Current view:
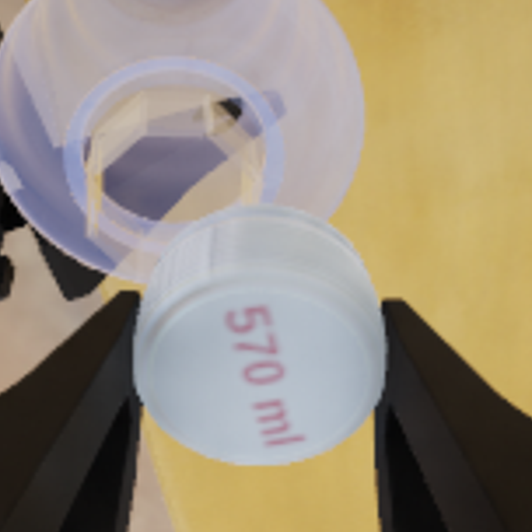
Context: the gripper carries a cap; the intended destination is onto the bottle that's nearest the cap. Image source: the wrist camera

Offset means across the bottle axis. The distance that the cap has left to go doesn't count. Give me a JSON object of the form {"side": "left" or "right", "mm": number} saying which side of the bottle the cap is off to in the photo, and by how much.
{"side": "right", "mm": 11}

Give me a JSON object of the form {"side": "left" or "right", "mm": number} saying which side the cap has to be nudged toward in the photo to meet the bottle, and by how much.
{"side": "left", "mm": 11}

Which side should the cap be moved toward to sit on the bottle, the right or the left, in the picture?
left

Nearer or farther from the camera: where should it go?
nearer

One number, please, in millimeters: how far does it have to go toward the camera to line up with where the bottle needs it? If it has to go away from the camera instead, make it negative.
+11 mm

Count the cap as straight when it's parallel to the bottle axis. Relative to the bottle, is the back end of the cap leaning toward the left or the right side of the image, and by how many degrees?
Toward the left side, 6 degrees

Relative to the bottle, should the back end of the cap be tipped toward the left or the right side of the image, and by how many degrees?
Toward the right side, 6 degrees
